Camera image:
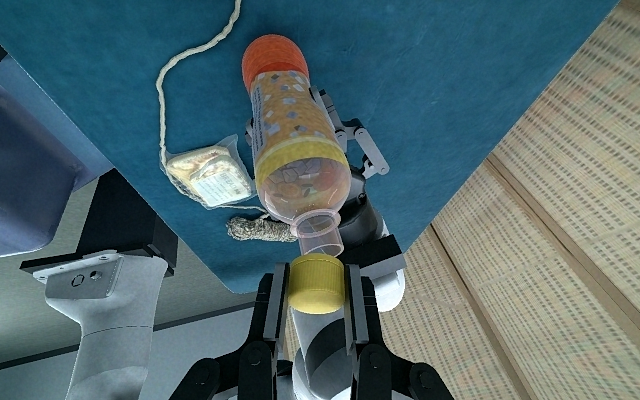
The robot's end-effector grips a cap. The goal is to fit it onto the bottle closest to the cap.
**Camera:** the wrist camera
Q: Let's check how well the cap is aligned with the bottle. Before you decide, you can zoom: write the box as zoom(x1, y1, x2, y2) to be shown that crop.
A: zoom(240, 240, 350, 350)
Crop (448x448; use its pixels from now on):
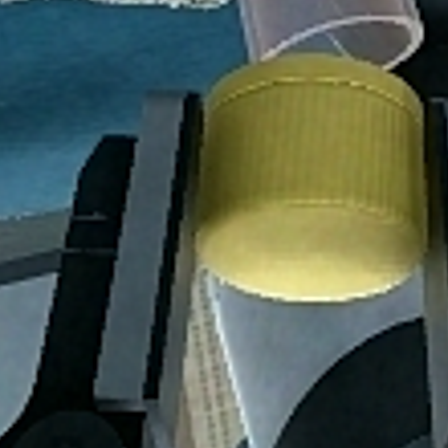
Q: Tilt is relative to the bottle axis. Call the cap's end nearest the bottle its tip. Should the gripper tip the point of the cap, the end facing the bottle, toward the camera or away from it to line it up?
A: Toward the camera
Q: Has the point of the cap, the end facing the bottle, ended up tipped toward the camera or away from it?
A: Away from it
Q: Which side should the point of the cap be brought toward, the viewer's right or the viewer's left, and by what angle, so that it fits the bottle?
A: The viewer's left, 14°
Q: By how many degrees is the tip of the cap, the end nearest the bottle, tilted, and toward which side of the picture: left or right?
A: 14° to the right
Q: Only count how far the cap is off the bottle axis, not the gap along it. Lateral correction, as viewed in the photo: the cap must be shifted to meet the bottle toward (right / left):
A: Right
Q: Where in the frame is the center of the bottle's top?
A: [340, 56]
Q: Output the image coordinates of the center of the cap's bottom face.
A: [313, 115]
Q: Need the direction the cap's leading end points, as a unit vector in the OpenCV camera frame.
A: [0.02, -0.69, 0.72]
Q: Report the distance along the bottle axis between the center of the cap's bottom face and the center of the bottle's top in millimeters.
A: 6.7 mm
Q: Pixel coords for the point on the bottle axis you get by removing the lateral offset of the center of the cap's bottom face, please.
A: [352, 100]
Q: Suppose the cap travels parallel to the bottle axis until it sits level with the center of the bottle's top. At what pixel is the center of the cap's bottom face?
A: [302, 71]
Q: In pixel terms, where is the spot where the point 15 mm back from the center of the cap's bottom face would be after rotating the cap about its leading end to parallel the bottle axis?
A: [340, 223]
